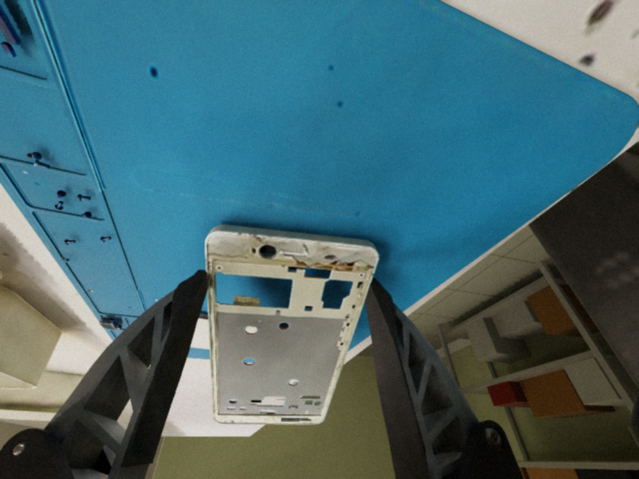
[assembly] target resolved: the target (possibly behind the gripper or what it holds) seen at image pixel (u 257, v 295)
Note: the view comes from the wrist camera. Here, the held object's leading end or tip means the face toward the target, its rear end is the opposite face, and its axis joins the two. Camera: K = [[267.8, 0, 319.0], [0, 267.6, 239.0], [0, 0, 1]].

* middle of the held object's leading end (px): (281, 345)
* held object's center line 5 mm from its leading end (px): (280, 353)
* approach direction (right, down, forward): [-0.01, -0.77, 0.63]
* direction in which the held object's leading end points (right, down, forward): [-0.08, -0.50, 0.86]
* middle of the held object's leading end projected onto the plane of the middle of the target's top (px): (284, 298)
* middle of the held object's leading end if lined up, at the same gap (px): (250, 343)
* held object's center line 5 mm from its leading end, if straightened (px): (280, 354)

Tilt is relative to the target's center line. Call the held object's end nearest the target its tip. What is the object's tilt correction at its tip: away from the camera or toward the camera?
The tip needs 21° toward the camera.

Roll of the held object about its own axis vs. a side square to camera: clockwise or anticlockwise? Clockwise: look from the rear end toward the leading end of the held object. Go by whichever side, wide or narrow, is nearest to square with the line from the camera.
clockwise

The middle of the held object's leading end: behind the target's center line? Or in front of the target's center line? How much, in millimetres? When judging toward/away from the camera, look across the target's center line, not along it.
behind, 2 mm

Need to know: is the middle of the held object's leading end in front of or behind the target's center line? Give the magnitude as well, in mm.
behind, 2 mm

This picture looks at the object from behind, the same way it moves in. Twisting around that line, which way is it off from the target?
Counterclockwise.
